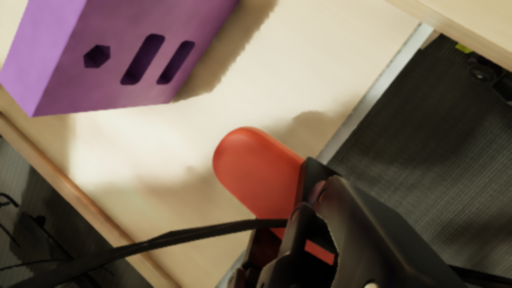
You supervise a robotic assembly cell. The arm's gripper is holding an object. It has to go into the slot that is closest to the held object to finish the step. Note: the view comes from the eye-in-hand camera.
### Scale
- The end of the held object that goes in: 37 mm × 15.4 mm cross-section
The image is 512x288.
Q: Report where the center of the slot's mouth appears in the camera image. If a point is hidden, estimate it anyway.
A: (142, 60)

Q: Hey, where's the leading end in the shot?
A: (222, 142)

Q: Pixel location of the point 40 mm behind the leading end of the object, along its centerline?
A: (278, 186)

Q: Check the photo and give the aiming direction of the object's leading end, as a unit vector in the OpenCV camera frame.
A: [-0.78, -0.61, 0.15]

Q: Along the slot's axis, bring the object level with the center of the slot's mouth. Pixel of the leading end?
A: (142, 60)

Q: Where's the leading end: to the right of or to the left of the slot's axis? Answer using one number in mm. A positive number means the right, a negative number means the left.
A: 0

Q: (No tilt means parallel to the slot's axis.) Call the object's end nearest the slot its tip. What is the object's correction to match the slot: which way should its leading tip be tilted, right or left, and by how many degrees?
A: Right, 6.9 degrees

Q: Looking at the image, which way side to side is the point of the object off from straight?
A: Left

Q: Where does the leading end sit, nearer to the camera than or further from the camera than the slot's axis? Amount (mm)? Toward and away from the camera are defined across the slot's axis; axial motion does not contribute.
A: 0 mm

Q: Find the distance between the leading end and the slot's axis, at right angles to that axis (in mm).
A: 0 mm
